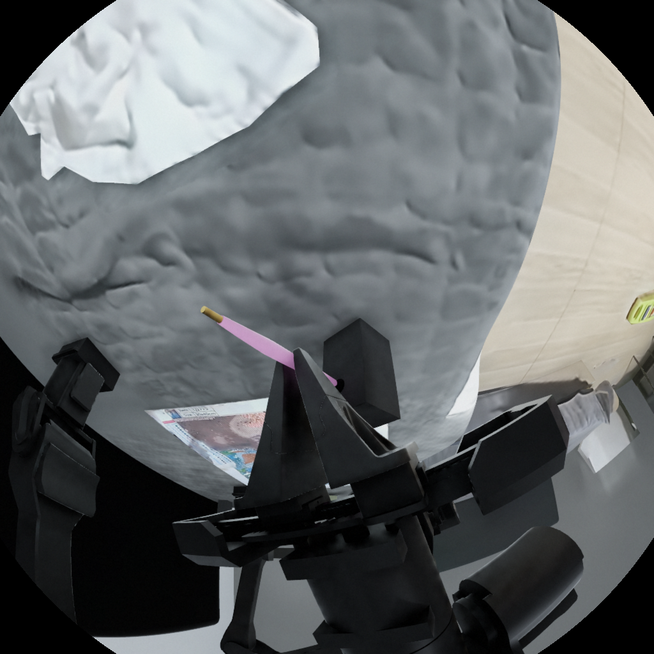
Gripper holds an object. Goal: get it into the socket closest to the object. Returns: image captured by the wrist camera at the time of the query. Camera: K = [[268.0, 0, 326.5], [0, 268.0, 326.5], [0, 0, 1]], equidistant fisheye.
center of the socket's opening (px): [338, 386]
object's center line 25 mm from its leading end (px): [319, 375]
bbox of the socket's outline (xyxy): [332, 378, 344, 394]
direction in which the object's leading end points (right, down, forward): [0.40, 0.38, 0.84]
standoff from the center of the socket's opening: 2.0 mm
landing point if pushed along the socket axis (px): [335, 384]
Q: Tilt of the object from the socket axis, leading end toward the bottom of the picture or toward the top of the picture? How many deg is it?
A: 0 degrees
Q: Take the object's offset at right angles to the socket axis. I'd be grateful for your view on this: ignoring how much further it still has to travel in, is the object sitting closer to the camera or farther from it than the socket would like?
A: farther
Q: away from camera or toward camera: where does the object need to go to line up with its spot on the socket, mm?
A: toward camera, 3.6 mm
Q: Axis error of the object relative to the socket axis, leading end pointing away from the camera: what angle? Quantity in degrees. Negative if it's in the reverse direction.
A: 28
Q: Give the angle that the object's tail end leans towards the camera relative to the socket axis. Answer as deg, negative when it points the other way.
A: 28
